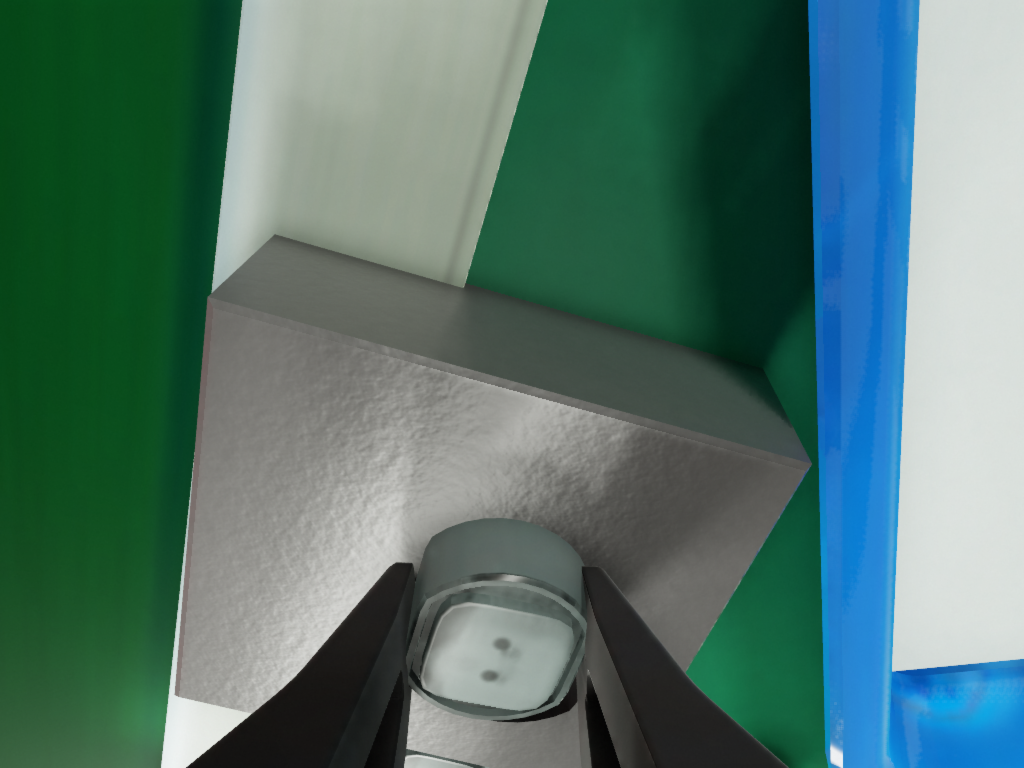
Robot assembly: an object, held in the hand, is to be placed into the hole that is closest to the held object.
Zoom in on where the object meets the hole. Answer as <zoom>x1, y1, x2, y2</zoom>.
<zoom>160, 208, 720, 768</zoom>
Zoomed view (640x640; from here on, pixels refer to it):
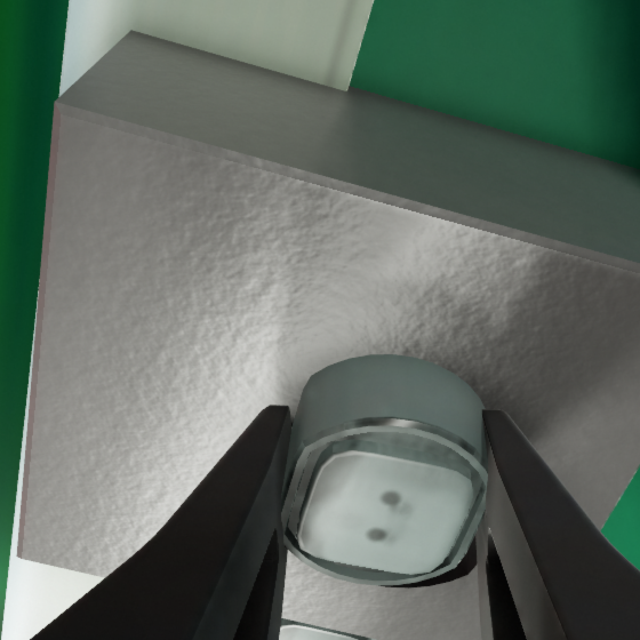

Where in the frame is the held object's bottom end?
(384, 432)

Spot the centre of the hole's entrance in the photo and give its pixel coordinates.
(394, 513)

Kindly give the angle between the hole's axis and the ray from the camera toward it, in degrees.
50 deg

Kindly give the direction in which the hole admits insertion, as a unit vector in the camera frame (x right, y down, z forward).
[0.05, -0.49, 0.87]

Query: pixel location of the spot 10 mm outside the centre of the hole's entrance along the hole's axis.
(390, 574)

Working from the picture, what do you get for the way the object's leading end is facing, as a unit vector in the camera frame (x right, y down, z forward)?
[-0.01, -0.48, 0.88]

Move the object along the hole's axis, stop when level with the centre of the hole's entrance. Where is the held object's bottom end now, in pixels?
(384, 428)

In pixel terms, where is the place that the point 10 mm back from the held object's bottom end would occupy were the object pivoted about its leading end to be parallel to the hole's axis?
(378, 492)

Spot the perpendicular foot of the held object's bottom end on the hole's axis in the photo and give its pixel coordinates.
(394, 517)

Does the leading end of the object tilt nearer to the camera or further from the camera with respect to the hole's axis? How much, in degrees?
further, 1 deg

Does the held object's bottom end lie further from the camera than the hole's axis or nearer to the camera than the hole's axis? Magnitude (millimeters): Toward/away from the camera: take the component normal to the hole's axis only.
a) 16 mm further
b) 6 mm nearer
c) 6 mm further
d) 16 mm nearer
d

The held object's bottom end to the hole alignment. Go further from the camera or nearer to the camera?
further

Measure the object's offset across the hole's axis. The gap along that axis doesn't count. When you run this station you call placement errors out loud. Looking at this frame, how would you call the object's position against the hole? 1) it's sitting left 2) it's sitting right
1

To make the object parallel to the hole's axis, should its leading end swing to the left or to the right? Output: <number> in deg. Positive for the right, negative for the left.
4

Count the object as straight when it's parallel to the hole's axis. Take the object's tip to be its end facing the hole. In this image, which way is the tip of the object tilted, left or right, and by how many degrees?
Left, 4 degrees

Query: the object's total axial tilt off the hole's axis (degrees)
4 deg
